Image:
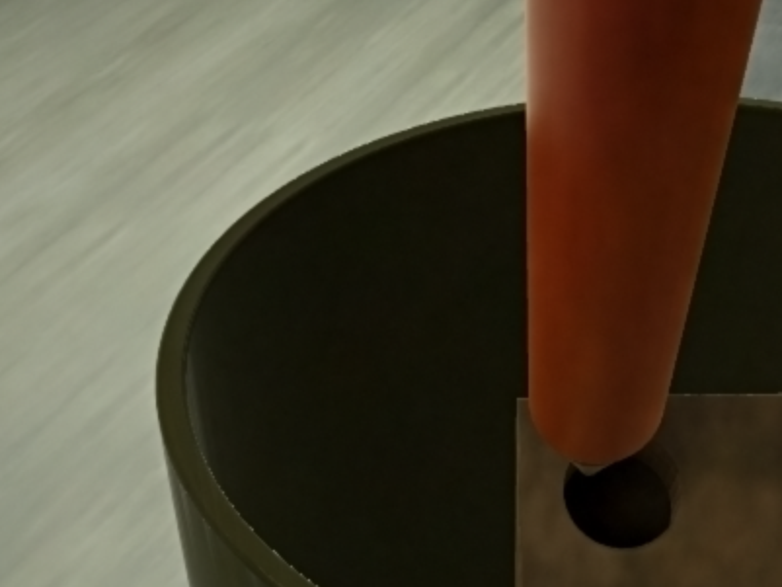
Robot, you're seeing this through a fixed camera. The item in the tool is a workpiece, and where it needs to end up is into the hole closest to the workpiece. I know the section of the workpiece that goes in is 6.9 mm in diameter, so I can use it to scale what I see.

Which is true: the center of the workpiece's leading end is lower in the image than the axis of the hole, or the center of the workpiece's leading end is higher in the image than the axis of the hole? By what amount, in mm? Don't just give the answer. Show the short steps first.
Leading end at (588, 468), hole at (622, 489)
Gap along the axis ≈ 1.1 mm
Pushed straight in, it lands at (588, 470)
Its miss has a component of 18.5 px up in the image
Scale that way ≈ 9.71 px/mm
Offset = 18.5 / 9.71 = 1.9 mm
Answer: 1.9 mm higher
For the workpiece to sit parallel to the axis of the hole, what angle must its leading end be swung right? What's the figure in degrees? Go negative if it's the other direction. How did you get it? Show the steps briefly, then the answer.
Leading end at (588, 468)
50 mm back along its center line: (610, 285)
If it were straight, that would be at (617, 341)
The difference has a component of 7.5 px left
At about 13.71 px/mm, that's 7.5 / 13.71 = 0.5 mm
Its back end leans asin(0.5 / 50) = 1° that way, so its leading end points right
Answer: -1
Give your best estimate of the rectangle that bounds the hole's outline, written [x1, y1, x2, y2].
[563, 431, 682, 548]
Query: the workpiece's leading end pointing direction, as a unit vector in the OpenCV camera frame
[-0.07, 0.23, 0.97]
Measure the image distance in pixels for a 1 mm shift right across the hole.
9.8
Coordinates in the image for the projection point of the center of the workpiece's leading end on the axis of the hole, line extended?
(623, 487)
